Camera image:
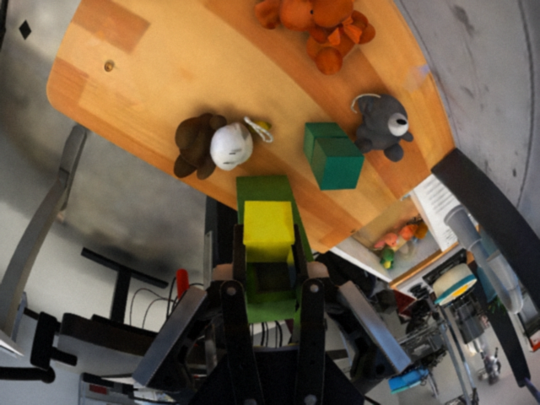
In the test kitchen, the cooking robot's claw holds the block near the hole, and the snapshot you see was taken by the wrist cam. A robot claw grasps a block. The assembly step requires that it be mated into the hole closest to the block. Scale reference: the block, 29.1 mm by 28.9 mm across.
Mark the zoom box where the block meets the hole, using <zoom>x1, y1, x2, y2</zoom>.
<zoom>190, 170, 350, 330</zoom>
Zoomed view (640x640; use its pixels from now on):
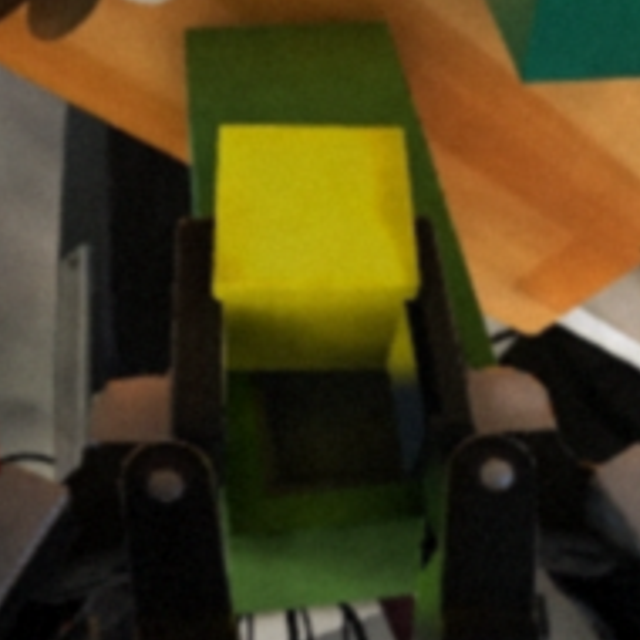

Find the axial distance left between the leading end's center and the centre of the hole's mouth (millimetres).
5

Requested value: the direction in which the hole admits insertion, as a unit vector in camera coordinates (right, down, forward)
[-0.06, 0.73, 0.68]

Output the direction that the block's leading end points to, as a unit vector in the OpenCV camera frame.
[-0.06, 0.62, 0.78]

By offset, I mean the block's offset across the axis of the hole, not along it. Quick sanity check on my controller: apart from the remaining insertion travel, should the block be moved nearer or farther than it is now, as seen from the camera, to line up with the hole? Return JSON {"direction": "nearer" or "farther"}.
{"direction": "nearer"}

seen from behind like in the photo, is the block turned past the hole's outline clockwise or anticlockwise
clockwise

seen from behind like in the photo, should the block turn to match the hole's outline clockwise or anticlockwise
anticlockwise

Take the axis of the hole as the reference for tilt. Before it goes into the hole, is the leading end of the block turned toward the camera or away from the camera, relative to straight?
away

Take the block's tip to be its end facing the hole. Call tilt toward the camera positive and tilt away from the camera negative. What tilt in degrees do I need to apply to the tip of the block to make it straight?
+9°

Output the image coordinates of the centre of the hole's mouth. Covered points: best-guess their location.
(363, 386)

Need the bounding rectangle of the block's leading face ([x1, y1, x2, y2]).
[219, 224, 394, 370]

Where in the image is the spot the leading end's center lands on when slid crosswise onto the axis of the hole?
(366, 372)

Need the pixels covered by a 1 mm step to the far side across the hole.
5.0

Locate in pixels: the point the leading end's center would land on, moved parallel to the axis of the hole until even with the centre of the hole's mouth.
(304, 310)

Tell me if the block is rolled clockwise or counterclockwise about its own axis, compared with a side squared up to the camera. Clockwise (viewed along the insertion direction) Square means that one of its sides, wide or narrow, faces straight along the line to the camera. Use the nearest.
Counterclockwise

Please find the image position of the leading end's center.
(305, 295)
